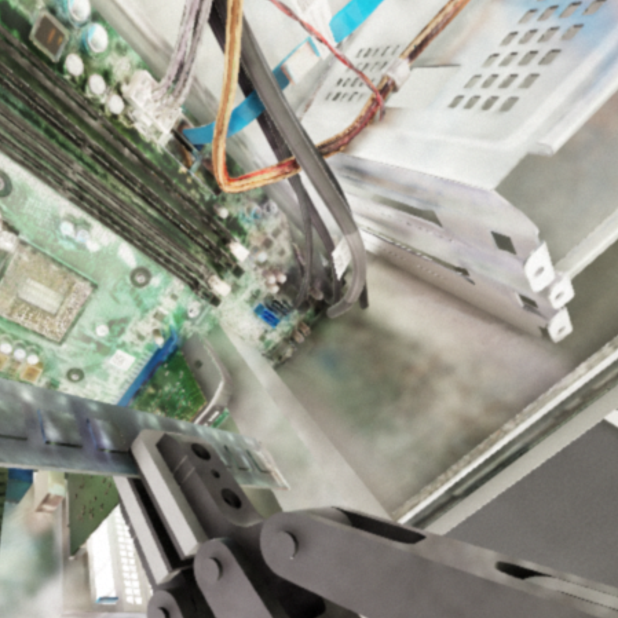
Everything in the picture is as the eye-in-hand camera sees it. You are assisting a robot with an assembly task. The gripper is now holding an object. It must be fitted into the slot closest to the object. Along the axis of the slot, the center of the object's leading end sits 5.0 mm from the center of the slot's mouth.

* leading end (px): (270, 462)
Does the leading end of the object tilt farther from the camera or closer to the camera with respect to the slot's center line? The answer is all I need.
farther
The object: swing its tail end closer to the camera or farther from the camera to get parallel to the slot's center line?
farther
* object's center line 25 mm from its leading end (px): (234, 456)
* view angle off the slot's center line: 42°
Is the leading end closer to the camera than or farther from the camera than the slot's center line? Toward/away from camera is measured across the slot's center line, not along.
closer
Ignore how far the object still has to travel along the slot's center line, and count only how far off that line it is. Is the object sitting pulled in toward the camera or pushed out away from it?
Pulled in toward the camera, 4.7 mm.
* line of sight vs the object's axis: 36°
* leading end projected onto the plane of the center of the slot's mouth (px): (277, 465)
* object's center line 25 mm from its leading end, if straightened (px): (231, 446)
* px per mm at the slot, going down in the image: 2.2
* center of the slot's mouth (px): (270, 463)
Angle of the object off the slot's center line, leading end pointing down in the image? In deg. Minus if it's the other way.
-8
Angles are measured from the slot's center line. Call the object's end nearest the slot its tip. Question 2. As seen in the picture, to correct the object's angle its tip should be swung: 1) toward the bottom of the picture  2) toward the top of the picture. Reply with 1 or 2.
1
